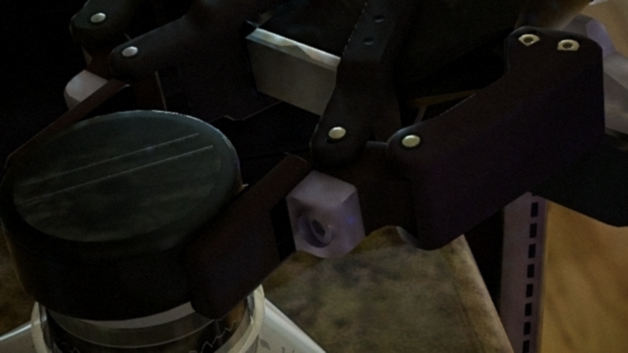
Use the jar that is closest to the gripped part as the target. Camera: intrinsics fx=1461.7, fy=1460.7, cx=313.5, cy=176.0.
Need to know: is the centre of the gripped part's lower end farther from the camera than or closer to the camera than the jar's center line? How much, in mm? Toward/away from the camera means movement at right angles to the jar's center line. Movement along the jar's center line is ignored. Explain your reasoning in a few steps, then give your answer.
Bottom at (132, 243), jar at (140, 259)
Gap along the axis ≈ 3.3 mm
Pushed straight on, it lands at (134, 253)
Its miss has a component of 6.5 px farther from the camera
Scale that way ≈ 2.8 px/mm
Offset = 6.5 / 2.8 = 2.3 mm
So: Farther, 2.3 mm
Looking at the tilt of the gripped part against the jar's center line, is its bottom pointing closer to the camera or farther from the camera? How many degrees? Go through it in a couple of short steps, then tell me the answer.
If it were straight, the gripped part would be seen about 50° from end-on
It's seen about 53° from end-on
Its top leans 53 - 50 = 3° farther from the camera, so its bottom points closer to the camera
So: Closer, 3°
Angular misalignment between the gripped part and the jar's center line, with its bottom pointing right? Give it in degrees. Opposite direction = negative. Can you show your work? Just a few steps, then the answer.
Bottom at (132, 243)
10 mm back along its center line: (124, 209)
If it were straight, that would be at (127, 209)
The difference has a component of 2.2 px left
At about 4.43 px/mm, that's 2.2 / 4.43 = 0.5 mm
Its top leans asin(0.5 / 10) = 3° that way, so its bottom points right
So: 3
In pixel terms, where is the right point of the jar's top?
(244, 242)
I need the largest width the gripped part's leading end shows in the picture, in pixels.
238 px
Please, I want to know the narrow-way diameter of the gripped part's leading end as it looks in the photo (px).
143 px
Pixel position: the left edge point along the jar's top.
(34, 276)
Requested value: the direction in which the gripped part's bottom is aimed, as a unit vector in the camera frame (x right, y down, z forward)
[0.10, 0.80, 0.59]
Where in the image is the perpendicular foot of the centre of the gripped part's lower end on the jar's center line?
(138, 248)
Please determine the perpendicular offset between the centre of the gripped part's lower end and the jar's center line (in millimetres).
2.6 mm
